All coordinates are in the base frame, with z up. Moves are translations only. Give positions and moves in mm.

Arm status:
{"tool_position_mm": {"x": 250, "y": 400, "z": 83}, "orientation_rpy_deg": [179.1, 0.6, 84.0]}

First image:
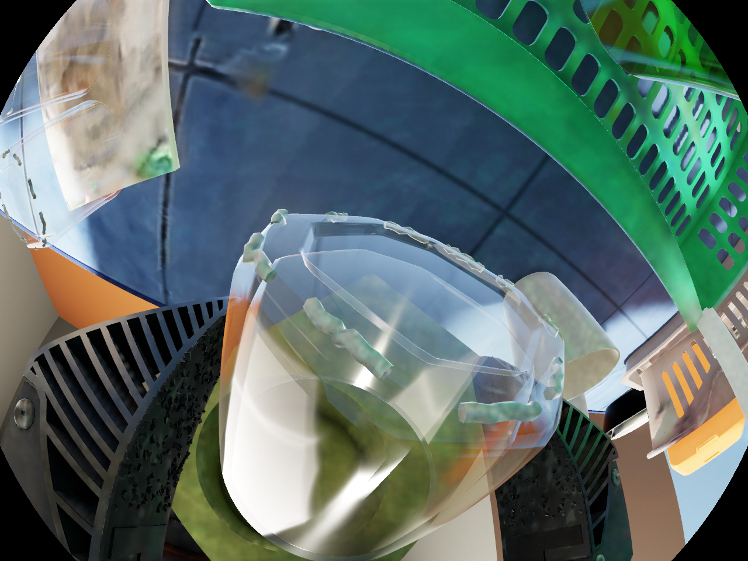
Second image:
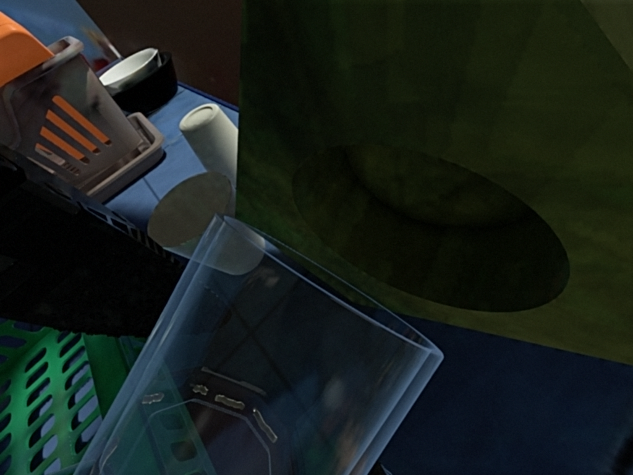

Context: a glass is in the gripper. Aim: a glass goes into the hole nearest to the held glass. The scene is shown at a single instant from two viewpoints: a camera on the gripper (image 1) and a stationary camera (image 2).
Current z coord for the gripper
83
